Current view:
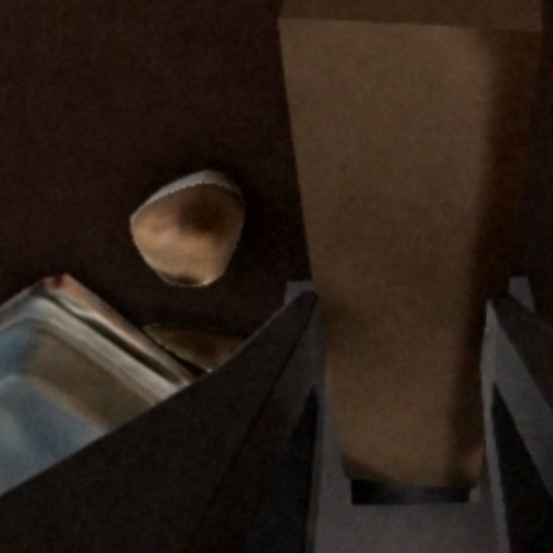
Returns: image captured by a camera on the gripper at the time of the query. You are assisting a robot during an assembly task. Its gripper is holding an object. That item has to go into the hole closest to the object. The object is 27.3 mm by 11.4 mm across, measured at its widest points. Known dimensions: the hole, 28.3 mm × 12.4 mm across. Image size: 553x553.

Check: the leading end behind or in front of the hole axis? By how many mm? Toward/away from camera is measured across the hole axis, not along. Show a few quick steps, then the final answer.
Leading end at (412, 459), hole at (413, 480)
Gap along the axis ≈ 9.0 mm
Pushed straight in, it lands at (412, 482)
Its miss has a component of 1.9 px toward the viewer
Scale that way ≈ 3.79 px/mm
Offset = 1.9 / 3.79 = 0.5 mm
Final answer: in front, 0.5 mm

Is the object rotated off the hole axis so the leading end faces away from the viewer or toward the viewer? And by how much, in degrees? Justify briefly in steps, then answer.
Leading end at (412, 459)
50 mm back along its center line: (413, 327)
If it were straight, that would be at (418, 291)
The difference has a component of 33.6 px toward the viewer
At about 4.36 px/mm, that's 33.6 / 4.36 = 7.7 mm
Its tail end leans asin(7.7 / 50) = 9° that way, so its leading end points away from the viewer
Final answer: away, 9°

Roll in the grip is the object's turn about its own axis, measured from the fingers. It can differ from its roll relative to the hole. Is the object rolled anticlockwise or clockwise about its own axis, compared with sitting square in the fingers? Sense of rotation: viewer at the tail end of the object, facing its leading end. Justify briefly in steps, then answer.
Across its leading end, its midline runs from (347, 453) to (478, 464)
Square in the fingers, that would run from (347, 460) to (478, 457)
So it's rolled about 7° clockwise
Final answer: clockwise

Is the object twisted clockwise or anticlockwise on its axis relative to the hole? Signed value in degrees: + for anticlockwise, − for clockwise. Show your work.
Across its leading end, its midline runs from (347, 453) to (478, 464)
Matched to the hole, that would run from (347, 461) to (478, 456)
So it's rolled about 8° clockwise
Final answer: -8
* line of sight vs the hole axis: 33°
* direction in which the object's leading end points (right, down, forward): [0.01, 0.73, 0.68]
